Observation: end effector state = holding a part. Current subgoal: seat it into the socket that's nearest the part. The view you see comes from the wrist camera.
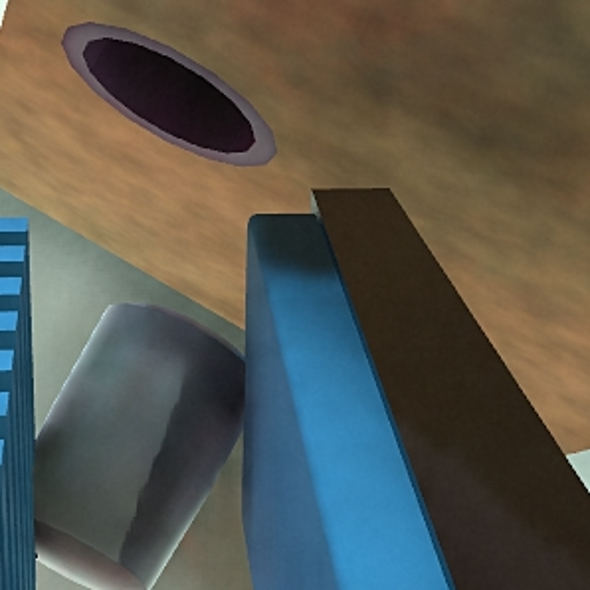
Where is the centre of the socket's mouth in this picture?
[168, 97]

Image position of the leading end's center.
[188, 342]

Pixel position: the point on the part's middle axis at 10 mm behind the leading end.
[91, 521]

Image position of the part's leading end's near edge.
[205, 318]

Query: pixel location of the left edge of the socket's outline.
[82, 48]

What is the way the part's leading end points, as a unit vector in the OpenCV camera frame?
[0.46, -0.85, 0.24]

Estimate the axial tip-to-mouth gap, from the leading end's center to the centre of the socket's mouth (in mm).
11.2 mm

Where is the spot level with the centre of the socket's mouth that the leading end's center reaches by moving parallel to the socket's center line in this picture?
[295, 147]

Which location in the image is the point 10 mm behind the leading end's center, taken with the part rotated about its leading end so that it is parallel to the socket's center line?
[88, 522]

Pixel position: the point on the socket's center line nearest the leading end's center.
[61, 285]

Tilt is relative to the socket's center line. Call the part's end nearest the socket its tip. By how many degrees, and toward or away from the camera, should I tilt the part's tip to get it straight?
4 degrees, toward the camera.

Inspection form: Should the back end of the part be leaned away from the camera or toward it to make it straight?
The back end should be leaned 4° away from the camera.

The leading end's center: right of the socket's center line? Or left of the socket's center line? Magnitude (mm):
Right, 6.7 mm

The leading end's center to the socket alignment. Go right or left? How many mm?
Left, 6.7 mm

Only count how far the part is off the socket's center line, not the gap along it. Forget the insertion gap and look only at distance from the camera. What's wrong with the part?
Too close to the camera.

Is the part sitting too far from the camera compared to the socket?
No
